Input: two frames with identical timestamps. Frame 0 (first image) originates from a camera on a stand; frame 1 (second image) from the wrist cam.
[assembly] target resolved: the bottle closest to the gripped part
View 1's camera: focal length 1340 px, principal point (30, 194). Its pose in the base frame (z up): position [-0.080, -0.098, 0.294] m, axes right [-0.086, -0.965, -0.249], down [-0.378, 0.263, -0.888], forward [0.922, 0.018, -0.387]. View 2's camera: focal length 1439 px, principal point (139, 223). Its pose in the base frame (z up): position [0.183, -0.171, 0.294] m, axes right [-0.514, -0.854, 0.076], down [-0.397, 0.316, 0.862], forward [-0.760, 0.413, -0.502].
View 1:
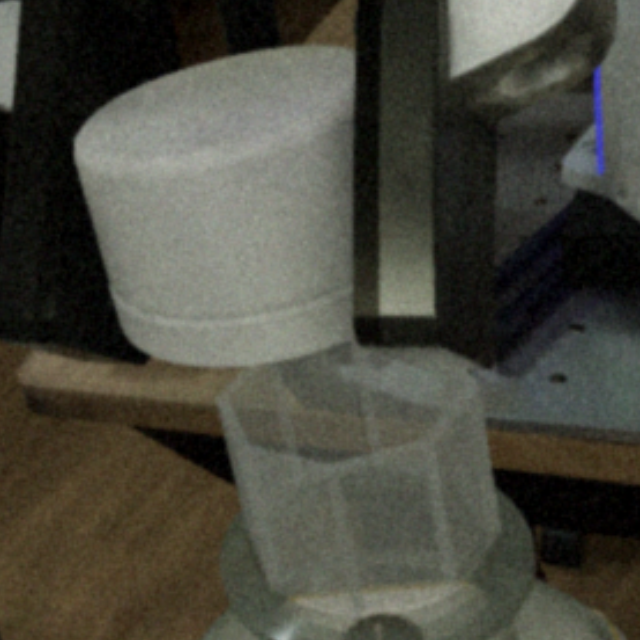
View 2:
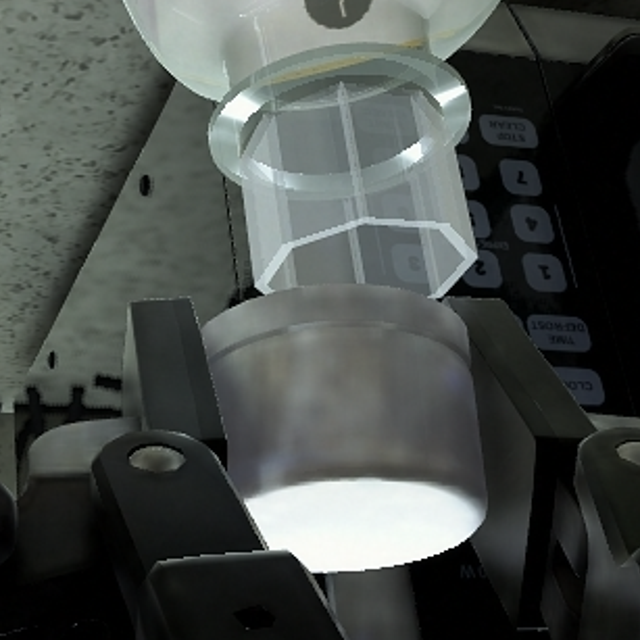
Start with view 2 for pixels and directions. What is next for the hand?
Tilt the gripped part's tail end 3° right, pivoting on its leading end. Move the gripped part 5.8 mm right and 3.8 mm to the far side. Then push it straight on.

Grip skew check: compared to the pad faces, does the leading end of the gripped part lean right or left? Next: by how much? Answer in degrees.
Right, 1°
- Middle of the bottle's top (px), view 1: (342, 392)
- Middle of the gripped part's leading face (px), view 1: (270, 291)
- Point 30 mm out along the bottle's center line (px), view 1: (291, 125)
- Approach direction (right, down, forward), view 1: [0.25, 0.89, 0.39]
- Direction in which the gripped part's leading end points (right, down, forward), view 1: [0.30, 0.88, 0.36]
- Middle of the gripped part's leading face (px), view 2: (326, 345)
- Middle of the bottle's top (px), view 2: (365, 272)
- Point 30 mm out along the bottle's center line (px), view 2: (407, 513)
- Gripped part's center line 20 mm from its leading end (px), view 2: (342, 514)
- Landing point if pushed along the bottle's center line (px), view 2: (314, 265)
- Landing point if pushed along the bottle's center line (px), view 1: (288, 375)

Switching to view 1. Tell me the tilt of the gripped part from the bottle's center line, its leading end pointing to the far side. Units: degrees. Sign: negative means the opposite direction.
-1
